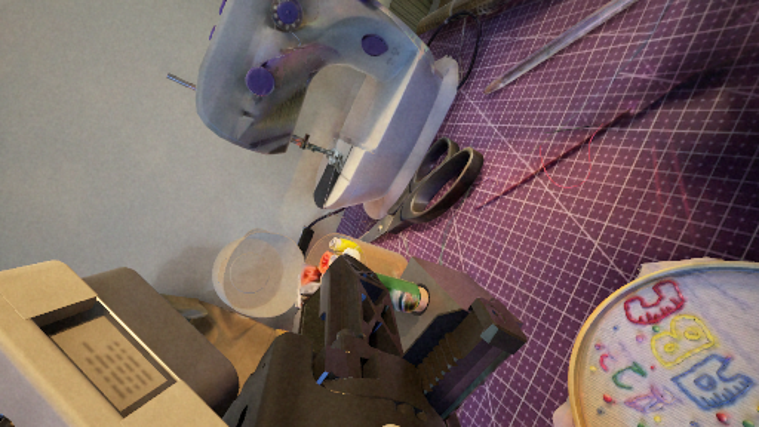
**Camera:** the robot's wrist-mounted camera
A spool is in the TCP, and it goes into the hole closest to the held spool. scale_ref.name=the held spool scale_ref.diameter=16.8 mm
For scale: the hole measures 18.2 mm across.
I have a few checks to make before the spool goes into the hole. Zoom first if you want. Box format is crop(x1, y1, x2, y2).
crop(350, 220, 500, 370)
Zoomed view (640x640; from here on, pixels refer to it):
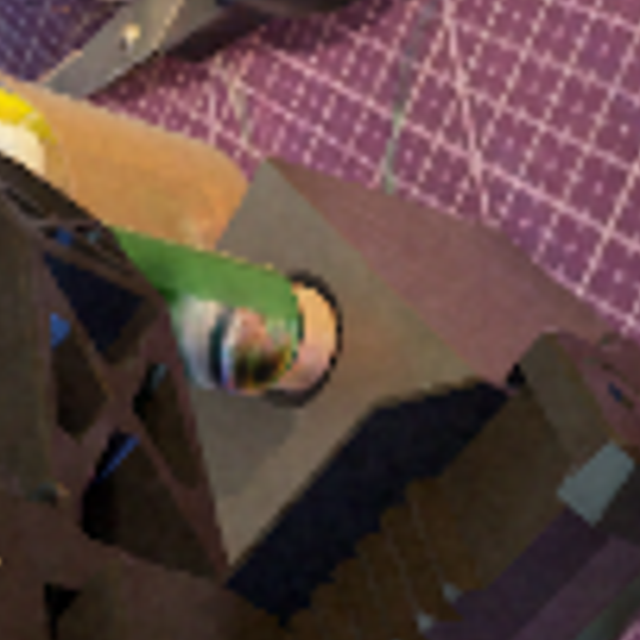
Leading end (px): (300, 339)
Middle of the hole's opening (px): (293, 339)
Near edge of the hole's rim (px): (339, 350)
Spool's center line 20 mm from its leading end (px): (179, 312)
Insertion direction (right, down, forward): [0.80, 0.31, 0.51]
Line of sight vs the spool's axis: 49.1 degrees
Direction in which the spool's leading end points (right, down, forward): [0.81, 0.30, 0.51]
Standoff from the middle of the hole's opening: 0.4 mm
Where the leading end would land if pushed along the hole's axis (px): (302, 340)
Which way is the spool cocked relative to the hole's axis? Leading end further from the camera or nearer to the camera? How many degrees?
Nearer, 0.2 degrees
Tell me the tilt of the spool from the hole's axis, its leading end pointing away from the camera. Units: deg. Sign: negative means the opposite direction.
-0.2
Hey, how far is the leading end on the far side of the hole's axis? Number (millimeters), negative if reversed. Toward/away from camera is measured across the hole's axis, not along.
-1.8
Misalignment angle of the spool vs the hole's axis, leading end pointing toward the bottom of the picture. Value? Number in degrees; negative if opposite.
-0.5
